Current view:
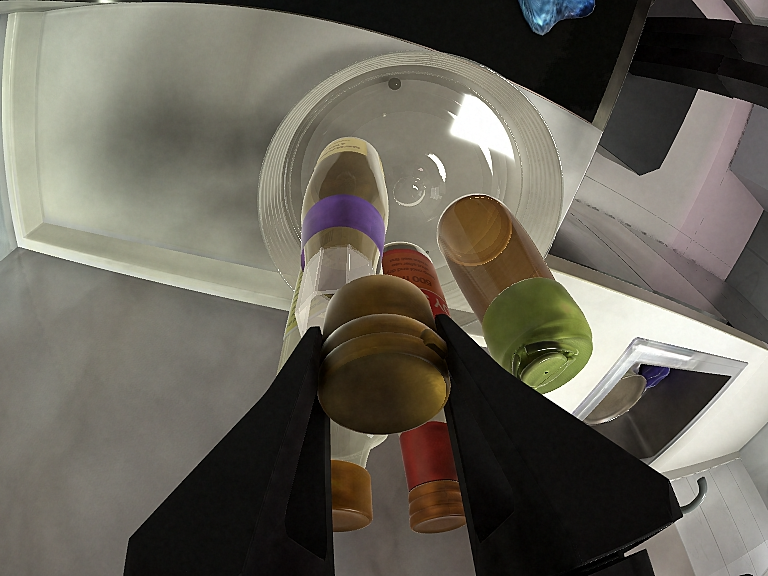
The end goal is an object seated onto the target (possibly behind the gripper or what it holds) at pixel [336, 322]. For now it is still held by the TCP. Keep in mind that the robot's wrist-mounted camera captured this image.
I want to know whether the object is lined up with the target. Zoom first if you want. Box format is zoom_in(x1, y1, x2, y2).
zoom_in(200, 180, 510, 490)
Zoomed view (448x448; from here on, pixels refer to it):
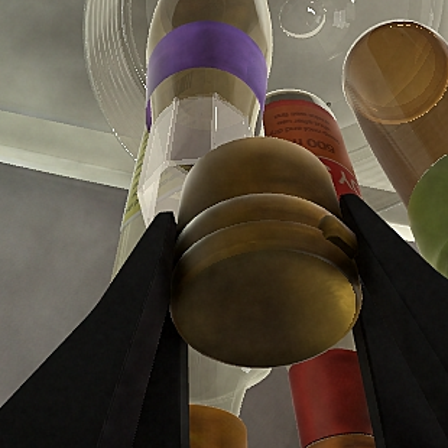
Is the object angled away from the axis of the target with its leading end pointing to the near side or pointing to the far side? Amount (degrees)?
far side, 2.6°
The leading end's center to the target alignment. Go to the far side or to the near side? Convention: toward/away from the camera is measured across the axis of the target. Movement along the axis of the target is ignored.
far side
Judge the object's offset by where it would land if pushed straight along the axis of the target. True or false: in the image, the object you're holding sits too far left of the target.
False
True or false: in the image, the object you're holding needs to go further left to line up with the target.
True
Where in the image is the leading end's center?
(257, 201)
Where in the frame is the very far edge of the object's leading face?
(255, 258)
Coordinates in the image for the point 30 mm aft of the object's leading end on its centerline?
(266, 303)
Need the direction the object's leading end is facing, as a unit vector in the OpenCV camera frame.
[-0.06, -0.53, 0.85]
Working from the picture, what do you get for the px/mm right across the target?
4.3
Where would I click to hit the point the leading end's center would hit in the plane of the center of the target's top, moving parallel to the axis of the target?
(257, 191)
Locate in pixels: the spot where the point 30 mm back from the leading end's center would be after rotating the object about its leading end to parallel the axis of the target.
(266, 308)
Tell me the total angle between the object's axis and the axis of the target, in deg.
2.6°
